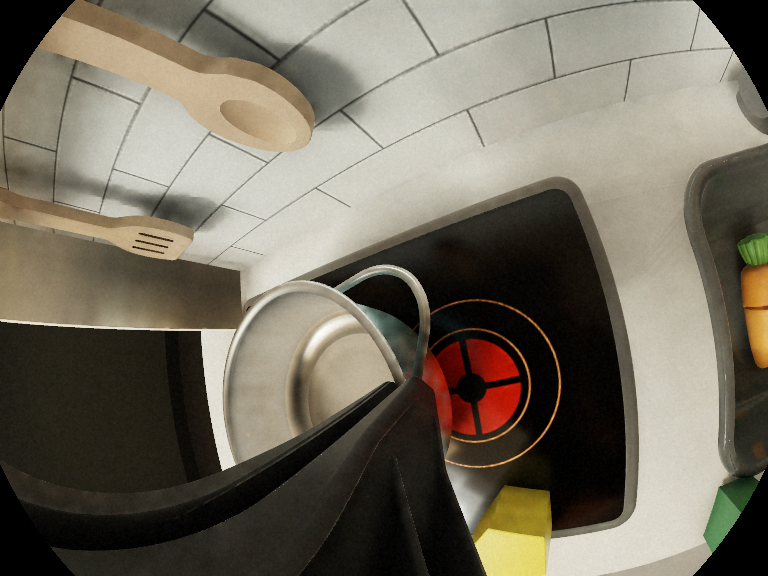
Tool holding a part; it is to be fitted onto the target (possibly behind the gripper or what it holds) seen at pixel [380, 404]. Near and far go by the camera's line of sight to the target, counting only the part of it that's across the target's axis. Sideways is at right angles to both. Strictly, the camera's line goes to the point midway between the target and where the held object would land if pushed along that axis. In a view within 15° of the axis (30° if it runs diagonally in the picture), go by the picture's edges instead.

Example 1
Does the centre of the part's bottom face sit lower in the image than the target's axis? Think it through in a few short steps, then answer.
Leading end at (360, 408), target at (380, 404)
Gap along the axis ≈ 17.3 mm
Pushed straight on, it lands at (377, 402)
Its miss has a component of 3.0 px toward the top of the picture
Scale that way ≈ 1.64 px/mm
Offset = 3.0 / 1.64 = 1.8 mm
=> no
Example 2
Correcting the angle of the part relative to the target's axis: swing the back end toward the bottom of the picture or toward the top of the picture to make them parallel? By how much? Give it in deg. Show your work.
Leading end at (360, 408)
50 mm back along its center line: (289, 423)
If it were straight, that would be at (292, 430)
The difference has a component of 8.3 px toward the top of the picture
At about 2.32 px/mm, that's 8.3 / 2.32 = 3.6 mm
Its back end leans asin(3.6 / 50) = 4° that way, so its leading end points toward the bottom of the picture
=> down, 4°
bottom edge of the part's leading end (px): (391, 489)
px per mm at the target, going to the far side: 1.4
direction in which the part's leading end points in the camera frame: [0.54, 0.18, 0.82]
